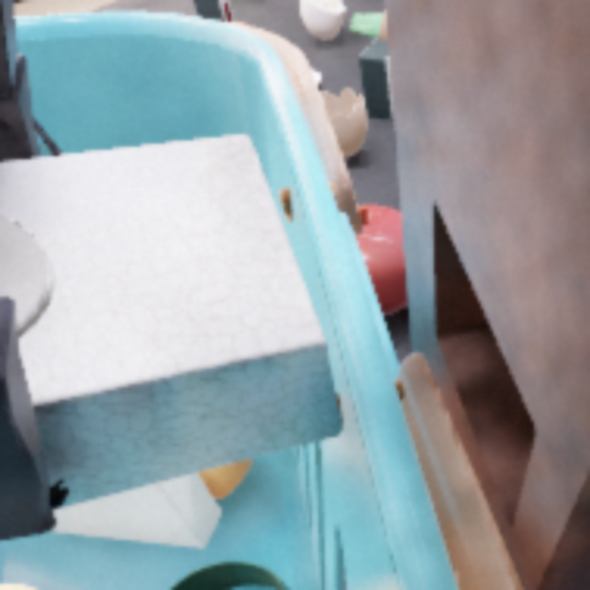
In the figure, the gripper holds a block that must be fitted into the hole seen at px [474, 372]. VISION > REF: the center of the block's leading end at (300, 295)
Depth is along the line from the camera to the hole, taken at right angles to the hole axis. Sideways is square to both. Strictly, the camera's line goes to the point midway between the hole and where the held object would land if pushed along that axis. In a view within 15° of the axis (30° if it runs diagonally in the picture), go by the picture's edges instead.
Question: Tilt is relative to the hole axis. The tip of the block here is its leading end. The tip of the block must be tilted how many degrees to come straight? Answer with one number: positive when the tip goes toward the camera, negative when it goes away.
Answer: +4°

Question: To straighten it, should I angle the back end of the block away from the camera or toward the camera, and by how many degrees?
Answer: Away from the camera, 4 degrees

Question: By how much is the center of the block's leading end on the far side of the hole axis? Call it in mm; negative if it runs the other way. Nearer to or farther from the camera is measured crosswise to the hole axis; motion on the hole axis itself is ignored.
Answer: 19

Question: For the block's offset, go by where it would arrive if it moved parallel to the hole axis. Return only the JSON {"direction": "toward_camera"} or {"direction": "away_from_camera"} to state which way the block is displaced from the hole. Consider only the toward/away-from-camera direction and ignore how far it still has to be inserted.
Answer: {"direction": "away_from_camera"}

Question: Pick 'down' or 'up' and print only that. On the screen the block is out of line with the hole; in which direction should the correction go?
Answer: down

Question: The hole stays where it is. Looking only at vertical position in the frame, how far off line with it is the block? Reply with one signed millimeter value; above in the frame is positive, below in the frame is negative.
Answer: +13 mm

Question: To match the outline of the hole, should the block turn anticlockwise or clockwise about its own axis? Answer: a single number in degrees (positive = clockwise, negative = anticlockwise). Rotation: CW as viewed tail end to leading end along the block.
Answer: -7

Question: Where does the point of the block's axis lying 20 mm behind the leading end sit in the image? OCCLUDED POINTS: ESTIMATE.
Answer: (142, 325)

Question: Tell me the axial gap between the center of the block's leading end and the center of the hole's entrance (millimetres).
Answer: 17 mm

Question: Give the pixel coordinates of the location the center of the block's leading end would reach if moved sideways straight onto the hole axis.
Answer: (330, 404)

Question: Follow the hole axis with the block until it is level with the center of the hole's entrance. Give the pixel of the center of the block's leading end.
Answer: (423, 273)

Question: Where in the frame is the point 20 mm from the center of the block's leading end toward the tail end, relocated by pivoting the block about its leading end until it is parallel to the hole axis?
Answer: (144, 323)

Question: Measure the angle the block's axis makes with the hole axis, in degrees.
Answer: 5°

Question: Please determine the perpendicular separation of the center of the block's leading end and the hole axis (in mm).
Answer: 23 mm
